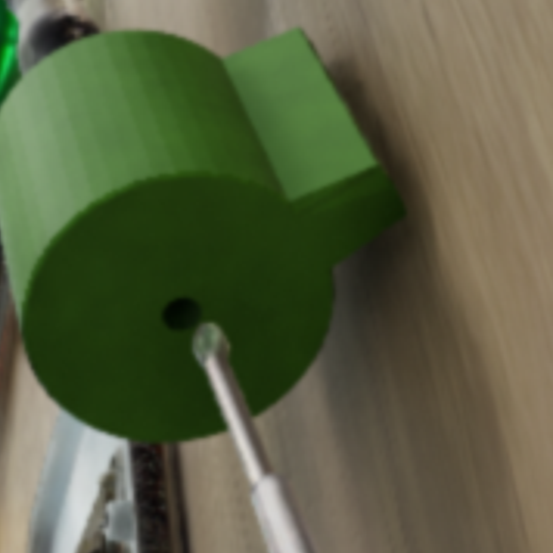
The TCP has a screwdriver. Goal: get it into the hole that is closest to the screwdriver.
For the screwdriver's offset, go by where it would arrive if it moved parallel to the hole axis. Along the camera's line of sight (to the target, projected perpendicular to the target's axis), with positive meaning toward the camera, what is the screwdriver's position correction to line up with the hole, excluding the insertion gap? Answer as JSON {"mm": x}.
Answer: {"mm": -3.9}
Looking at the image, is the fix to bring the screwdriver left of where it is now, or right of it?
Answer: The fix is to bring it left.
